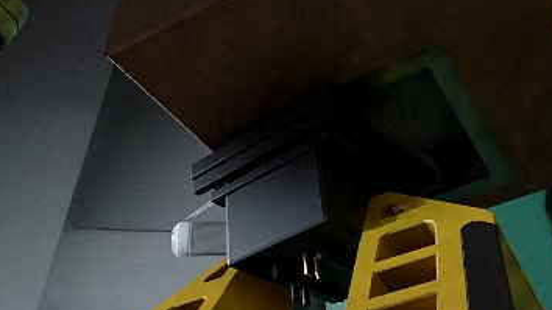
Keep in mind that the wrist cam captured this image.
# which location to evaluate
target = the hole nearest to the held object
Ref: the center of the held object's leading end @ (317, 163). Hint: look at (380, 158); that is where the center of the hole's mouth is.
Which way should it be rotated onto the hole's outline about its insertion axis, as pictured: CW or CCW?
CW
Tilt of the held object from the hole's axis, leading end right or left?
Left
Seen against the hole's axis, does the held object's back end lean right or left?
Right
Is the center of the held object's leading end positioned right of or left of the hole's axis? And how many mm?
Left, 16 mm
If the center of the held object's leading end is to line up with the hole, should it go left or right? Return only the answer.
Right
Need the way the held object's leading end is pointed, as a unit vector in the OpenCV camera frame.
[-0.11, -0.80, 0.59]
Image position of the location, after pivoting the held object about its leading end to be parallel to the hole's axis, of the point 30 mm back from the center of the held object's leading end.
(325, 271)
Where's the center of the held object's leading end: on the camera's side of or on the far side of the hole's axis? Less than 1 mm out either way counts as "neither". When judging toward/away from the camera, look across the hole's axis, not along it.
Camera's side
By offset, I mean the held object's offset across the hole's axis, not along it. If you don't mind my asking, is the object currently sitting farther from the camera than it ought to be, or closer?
closer
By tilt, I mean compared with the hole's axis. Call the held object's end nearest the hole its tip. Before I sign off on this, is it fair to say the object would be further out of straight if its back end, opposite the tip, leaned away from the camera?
Yes
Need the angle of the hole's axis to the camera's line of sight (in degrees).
51°
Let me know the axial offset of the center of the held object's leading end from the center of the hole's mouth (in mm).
4 mm
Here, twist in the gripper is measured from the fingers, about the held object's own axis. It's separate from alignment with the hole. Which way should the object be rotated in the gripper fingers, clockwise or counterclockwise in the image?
Clockwise
